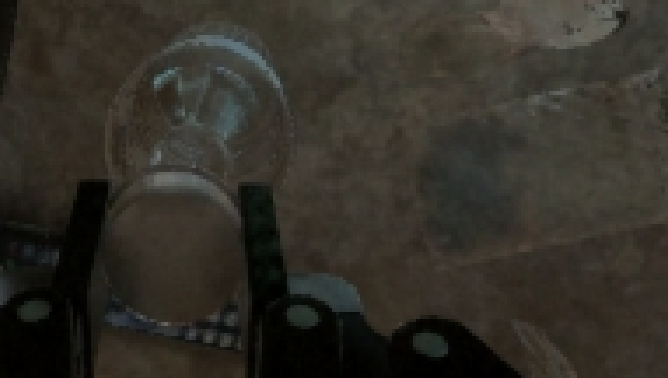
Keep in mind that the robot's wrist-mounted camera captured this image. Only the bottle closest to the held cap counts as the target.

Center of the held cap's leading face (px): [174, 232]
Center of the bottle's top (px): [190, 173]
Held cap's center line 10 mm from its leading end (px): [170, 249]
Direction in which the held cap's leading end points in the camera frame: [0.10, -0.20, 0.97]
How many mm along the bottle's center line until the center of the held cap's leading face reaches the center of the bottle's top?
Unclear at this size: probably 54 to 77 mm. A closer look would settle it.
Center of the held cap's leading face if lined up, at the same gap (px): [170, 252]
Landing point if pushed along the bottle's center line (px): [193, 158]
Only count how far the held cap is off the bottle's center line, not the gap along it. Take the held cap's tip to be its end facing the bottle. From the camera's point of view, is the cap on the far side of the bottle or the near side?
The near side
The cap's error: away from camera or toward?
Toward the camera.
